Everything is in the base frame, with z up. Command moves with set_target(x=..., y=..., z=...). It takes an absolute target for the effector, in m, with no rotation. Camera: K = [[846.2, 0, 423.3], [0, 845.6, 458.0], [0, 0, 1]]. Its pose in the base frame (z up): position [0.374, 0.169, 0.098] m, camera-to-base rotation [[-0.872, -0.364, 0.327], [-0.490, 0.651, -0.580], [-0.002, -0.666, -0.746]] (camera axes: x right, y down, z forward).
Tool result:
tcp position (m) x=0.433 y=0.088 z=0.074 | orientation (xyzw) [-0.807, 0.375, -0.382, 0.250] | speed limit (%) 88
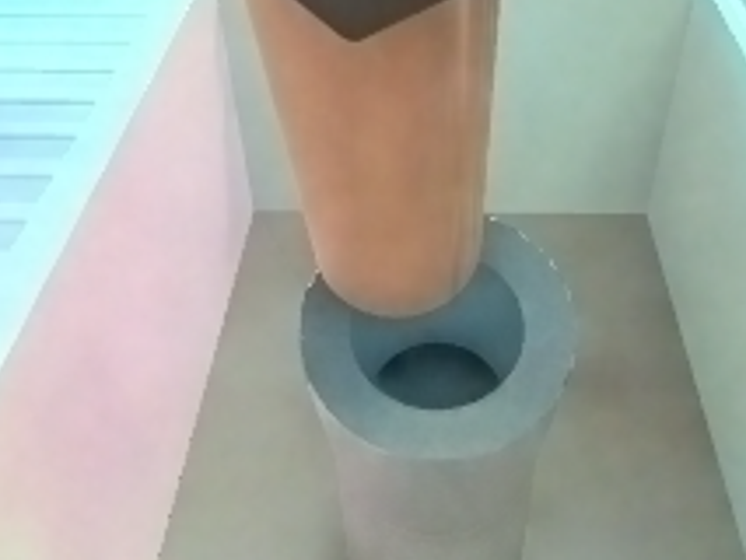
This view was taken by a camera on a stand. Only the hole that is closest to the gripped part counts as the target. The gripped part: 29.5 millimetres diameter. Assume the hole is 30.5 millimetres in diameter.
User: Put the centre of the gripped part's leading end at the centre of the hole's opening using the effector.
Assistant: set_target(x=0.420, y=0.097, z=0.066)
